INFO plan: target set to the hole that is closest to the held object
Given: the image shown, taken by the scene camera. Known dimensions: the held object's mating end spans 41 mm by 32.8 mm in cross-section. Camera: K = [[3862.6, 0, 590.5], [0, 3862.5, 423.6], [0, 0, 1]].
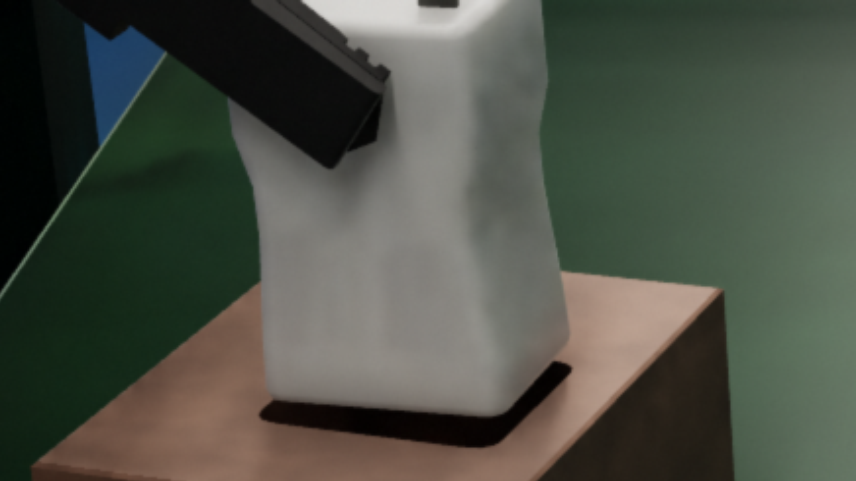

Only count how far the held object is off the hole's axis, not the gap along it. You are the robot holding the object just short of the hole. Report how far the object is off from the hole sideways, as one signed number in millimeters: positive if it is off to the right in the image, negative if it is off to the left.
+1.0 mm

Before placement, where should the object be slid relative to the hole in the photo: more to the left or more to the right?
It should be slid more to the left.

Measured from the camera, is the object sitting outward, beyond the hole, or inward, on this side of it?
Outward

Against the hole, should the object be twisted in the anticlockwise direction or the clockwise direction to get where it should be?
clockwise

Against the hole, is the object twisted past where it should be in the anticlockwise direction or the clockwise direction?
anticlockwise

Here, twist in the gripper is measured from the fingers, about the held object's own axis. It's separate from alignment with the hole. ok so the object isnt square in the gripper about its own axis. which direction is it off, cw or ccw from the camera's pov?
ccw
